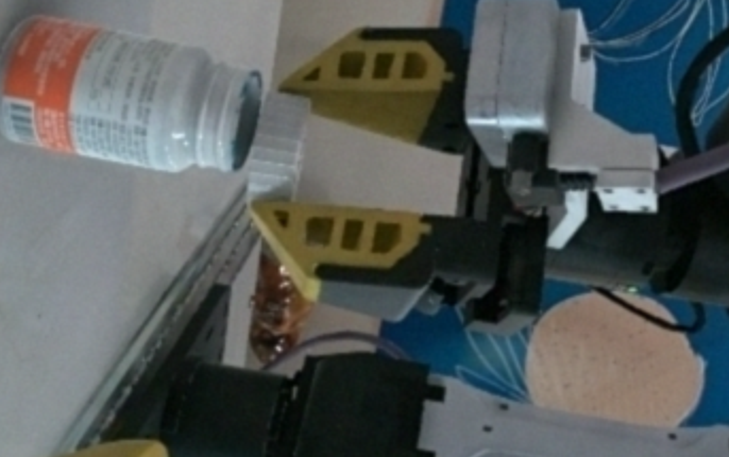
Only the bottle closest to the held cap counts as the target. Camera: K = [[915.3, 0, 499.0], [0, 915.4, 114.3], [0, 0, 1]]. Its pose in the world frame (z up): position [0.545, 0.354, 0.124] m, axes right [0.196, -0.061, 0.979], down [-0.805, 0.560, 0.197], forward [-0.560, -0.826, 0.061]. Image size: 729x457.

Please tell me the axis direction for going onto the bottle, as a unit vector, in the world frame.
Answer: [0.00, 0.00, -1.00]
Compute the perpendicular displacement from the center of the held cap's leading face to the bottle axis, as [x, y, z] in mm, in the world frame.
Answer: [15.7, 5.7, 0.0]
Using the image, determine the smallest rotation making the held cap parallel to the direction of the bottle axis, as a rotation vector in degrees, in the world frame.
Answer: [-6, 2, 0]
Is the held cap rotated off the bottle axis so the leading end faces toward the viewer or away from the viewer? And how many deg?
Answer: toward, 6°
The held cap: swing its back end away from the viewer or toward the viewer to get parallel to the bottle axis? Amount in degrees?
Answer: toward, 6°
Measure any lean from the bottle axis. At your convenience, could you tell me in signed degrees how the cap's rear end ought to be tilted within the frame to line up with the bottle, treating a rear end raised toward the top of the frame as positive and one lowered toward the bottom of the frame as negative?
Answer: -2°
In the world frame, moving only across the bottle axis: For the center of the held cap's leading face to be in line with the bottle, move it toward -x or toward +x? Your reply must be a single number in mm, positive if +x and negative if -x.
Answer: 15.7
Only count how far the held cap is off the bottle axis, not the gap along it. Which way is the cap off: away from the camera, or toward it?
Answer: away
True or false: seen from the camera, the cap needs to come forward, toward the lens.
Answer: True
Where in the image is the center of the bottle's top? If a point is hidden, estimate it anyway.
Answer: x=248, y=120
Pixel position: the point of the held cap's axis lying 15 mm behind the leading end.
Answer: x=300, y=155
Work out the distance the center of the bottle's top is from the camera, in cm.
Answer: 32.5 cm
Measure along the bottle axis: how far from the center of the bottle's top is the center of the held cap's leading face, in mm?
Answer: 2.5 mm
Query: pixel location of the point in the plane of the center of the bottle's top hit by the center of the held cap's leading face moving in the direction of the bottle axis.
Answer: x=251, y=147
